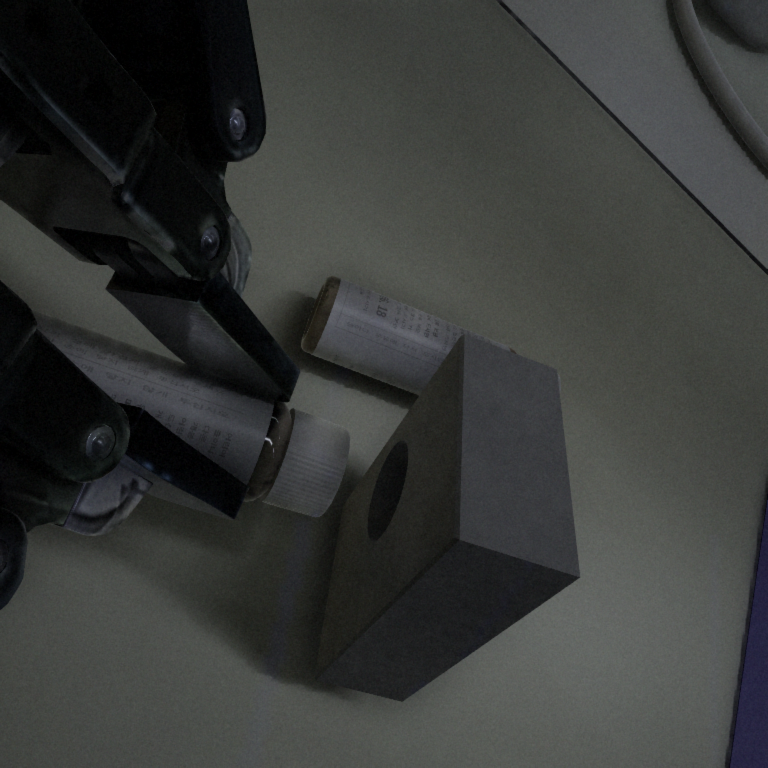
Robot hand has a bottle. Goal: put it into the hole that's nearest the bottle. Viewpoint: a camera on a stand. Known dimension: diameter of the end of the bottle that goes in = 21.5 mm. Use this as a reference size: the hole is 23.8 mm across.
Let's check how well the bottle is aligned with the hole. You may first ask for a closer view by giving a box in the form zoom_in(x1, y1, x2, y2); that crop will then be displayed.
zoom_in(70, 190, 510, 630)
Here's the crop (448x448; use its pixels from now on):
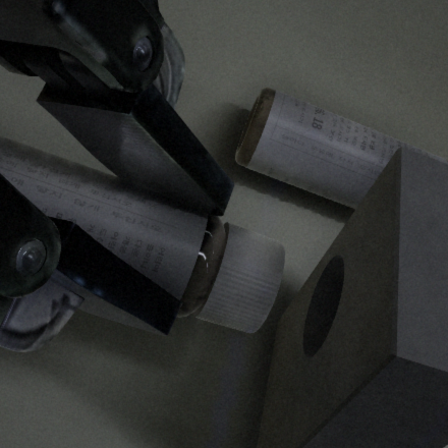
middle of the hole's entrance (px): (322, 305)
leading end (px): (267, 287)
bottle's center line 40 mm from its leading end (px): (88, 228)
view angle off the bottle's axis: 76 degrees
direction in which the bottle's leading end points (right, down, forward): [0.90, 0.34, 0.27]
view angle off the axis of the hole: 75 degrees
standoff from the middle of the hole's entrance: 13 mm
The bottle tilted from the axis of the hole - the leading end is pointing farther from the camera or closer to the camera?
farther
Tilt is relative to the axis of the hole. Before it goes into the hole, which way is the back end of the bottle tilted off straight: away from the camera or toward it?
The back end is tilted 4° toward the camera.
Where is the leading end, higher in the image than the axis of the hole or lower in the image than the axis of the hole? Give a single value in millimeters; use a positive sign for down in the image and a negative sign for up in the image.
0
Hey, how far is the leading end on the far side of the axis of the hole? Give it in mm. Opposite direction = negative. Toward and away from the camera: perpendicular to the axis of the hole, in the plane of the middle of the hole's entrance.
0
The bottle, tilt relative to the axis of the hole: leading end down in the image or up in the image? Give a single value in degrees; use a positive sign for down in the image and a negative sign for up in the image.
0
